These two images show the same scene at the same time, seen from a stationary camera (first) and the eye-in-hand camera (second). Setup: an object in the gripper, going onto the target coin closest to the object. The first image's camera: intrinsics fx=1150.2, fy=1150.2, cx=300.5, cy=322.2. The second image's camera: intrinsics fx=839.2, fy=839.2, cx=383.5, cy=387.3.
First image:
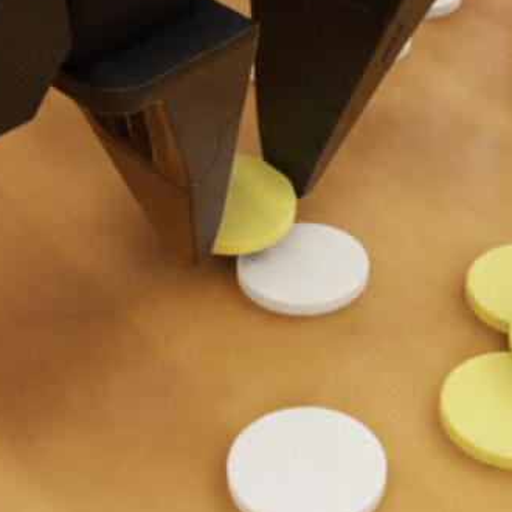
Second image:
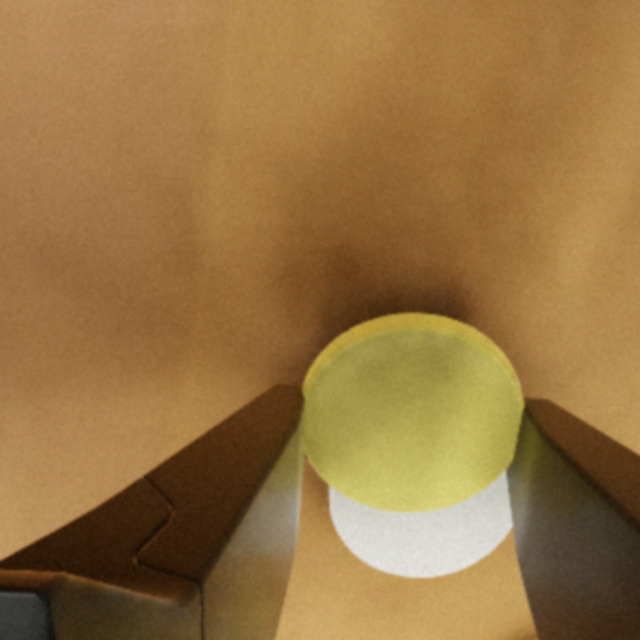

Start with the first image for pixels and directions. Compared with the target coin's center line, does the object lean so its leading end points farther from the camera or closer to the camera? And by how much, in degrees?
farther, 8.6°
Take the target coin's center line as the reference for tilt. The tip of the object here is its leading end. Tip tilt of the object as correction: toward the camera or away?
As correction, the tip should be tilted 8.6° toward the camera.
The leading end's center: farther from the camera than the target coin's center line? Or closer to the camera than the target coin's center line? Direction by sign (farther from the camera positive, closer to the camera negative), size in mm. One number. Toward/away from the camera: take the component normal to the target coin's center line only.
9.5
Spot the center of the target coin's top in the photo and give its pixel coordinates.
(302, 260)
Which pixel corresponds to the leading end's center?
(229, 208)
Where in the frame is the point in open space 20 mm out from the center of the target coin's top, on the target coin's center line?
(302, 183)
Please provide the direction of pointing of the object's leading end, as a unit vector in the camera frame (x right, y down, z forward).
[-0.06, 0.65, 0.76]
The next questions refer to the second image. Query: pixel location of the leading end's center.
(410, 410)
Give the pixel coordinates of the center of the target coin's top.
(427, 498)
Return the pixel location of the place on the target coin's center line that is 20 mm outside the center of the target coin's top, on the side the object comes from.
(447, 583)
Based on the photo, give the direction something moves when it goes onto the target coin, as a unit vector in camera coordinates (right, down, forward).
[-0.08, -0.40, 0.91]
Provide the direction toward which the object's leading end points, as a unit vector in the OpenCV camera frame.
[-0.01, -0.53, 0.85]
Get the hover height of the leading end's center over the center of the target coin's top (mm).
7.4 mm
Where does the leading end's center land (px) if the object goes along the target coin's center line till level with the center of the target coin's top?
(404, 387)
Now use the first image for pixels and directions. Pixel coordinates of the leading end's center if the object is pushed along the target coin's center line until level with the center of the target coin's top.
(231, 236)
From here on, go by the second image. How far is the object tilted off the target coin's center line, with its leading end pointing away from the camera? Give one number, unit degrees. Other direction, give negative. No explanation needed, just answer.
-7.3
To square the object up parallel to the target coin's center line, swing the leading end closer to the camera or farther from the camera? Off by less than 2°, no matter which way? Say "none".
farther
